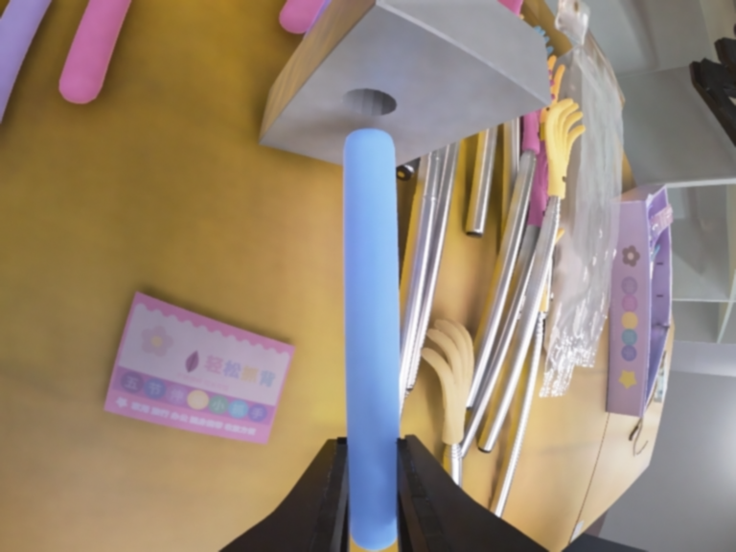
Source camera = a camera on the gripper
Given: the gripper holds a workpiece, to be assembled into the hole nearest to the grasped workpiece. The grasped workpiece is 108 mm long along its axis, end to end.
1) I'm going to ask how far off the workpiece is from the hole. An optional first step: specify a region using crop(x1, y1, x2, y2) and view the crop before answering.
crop(250, 40, 570, 360)
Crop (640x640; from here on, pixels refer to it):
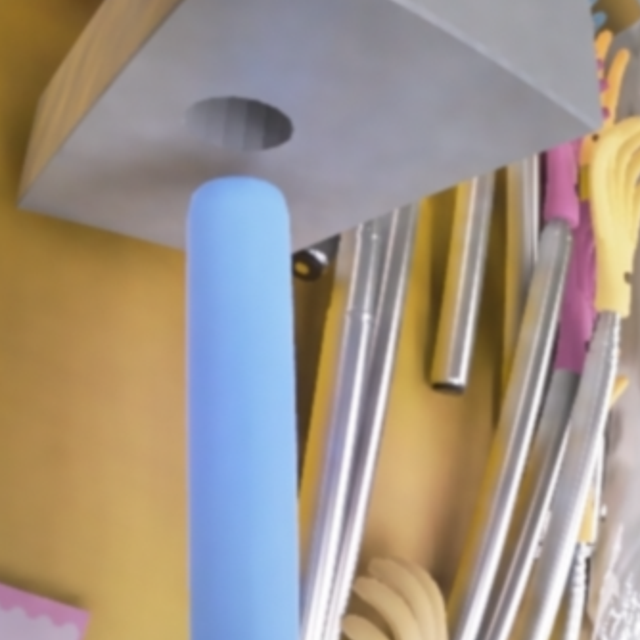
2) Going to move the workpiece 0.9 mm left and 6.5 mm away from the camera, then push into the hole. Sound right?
Not yet. That move goes the wrong way. Swing the workpiece's tail end 7° left, pivoting on its leading end. Shift the workpiece 0.9 mm left and 6.5 mm toward the camera. Then guide it straight in.
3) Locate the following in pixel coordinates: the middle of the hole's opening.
[238, 125]
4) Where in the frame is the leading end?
[237, 193]
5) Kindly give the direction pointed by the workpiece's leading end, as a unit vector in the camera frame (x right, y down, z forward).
[-0.01, -1.00, 0.07]
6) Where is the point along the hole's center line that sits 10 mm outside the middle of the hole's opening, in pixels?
[229, 196]
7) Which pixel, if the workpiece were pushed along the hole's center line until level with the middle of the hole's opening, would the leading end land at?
[242, 150]
